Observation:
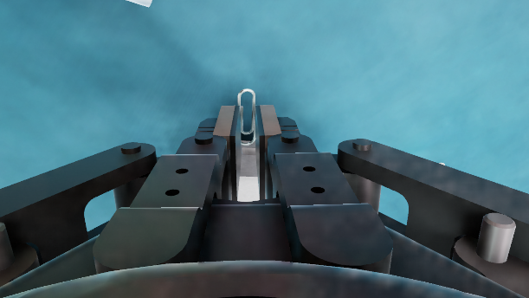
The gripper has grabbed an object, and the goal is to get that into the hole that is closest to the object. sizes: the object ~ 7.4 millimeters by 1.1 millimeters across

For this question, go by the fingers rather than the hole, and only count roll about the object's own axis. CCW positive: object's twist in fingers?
+8°
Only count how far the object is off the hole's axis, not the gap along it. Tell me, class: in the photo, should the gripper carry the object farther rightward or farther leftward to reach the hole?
It should carry it farther rightward.
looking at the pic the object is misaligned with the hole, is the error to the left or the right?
to the left
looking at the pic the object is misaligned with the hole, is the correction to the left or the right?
to the right
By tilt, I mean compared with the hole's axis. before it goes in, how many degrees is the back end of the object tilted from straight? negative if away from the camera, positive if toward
-4°
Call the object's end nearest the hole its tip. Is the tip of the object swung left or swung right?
It's swung right.
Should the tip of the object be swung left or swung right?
It should be swung left.
